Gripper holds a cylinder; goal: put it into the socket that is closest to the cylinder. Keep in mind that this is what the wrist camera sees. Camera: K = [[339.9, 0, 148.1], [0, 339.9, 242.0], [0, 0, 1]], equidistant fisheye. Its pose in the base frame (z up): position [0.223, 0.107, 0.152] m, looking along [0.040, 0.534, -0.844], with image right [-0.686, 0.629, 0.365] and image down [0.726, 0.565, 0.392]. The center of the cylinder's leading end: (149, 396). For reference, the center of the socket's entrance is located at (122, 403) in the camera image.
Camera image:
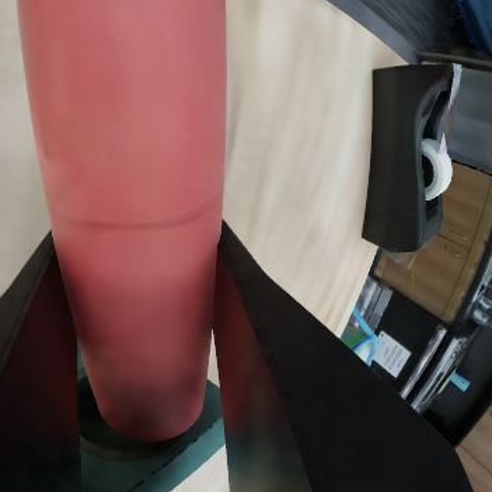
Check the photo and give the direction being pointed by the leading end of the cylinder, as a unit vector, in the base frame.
[0.61, 0.79, -0.09]
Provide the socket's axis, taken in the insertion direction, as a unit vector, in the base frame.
[0.64, 0.77, 0.00]
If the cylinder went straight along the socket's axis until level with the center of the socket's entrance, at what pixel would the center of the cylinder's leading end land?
(150, 409)
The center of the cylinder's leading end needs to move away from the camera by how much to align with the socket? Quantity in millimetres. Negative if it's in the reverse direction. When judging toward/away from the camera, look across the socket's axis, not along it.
+4.5
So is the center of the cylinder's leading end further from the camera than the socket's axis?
No
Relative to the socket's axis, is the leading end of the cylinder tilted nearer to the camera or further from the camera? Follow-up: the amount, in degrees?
Further, 5 deg
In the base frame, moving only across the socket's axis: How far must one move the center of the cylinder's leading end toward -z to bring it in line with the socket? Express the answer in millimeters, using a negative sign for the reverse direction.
+6.9
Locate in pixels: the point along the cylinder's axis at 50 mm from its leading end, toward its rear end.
(141, 290)
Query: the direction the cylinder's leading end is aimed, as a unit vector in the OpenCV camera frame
[0.05, 0.85, 0.52]
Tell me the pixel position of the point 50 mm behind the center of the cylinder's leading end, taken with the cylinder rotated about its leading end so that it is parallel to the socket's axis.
(140, 280)
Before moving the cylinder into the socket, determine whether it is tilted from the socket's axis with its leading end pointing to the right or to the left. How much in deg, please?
Right, 1 deg
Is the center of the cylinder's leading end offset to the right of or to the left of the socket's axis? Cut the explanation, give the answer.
Right
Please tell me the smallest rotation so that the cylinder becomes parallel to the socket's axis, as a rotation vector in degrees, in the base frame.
[4, -3, -2]
